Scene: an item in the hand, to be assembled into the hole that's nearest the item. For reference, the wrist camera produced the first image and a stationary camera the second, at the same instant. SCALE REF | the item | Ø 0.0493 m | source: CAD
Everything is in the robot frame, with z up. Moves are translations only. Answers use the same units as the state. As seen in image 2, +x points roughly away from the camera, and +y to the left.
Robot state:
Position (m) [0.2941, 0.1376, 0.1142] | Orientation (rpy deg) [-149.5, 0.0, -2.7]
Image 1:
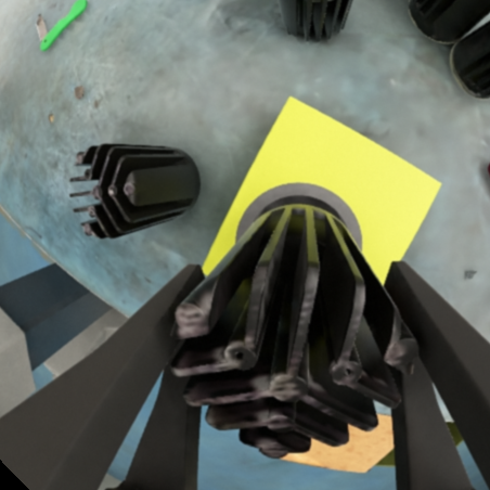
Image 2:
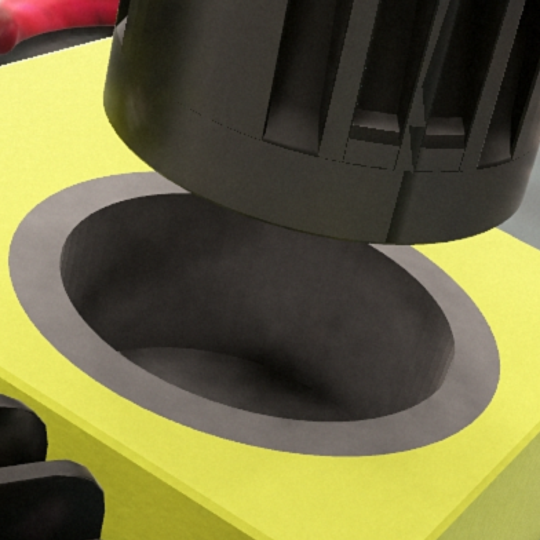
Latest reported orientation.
[-149.5, 0.0, -2.7]
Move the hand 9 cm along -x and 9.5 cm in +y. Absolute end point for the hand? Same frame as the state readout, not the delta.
[0.2041, 0.2326, 0.1142]
